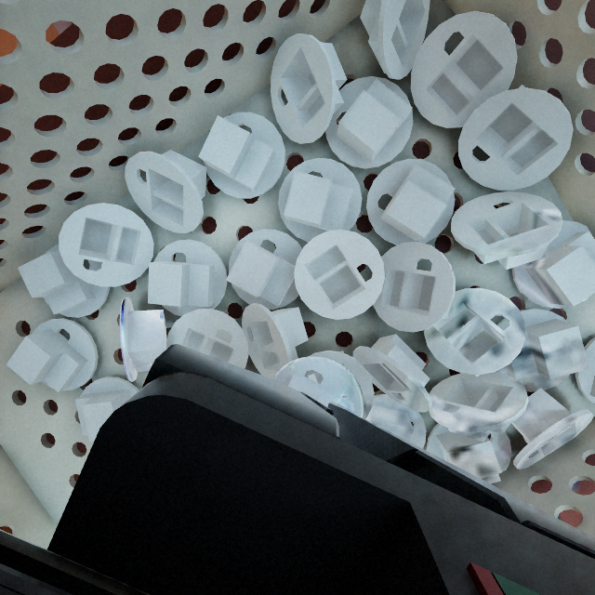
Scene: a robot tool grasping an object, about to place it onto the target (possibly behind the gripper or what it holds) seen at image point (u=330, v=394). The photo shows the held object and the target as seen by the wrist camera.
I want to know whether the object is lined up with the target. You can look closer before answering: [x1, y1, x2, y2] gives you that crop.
[220, 250, 430, 460]
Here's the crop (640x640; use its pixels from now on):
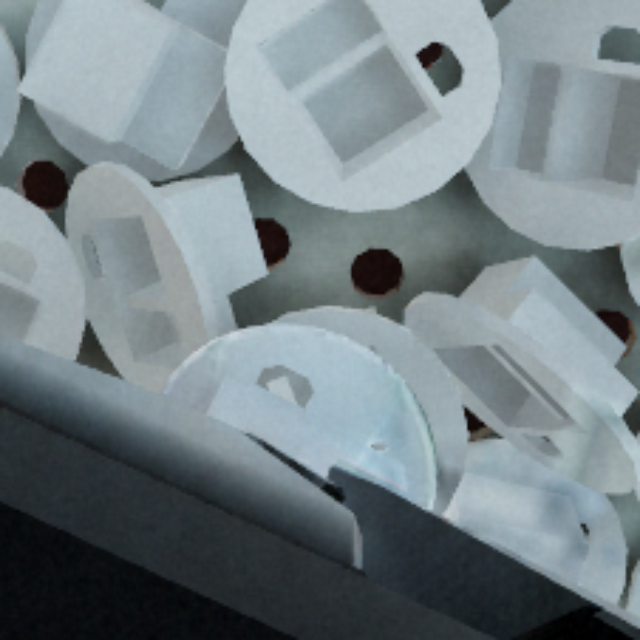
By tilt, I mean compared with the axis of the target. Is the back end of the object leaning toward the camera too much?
No
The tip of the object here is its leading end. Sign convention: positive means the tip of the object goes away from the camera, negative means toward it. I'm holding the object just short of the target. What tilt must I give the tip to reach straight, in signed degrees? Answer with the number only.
4
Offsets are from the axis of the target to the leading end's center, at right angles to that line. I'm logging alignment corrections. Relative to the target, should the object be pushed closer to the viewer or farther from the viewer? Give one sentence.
It should be pushed farther from the viewer.
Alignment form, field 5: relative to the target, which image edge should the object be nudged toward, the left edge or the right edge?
Right edge
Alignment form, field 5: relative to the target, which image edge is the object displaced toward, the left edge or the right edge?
Left edge
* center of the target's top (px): (334, 438)
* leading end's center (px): (288, 457)
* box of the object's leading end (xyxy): [147, 321, 433, 587]
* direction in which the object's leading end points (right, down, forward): [0.12, -0.18, 0.98]
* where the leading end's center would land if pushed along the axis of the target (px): (293, 418)
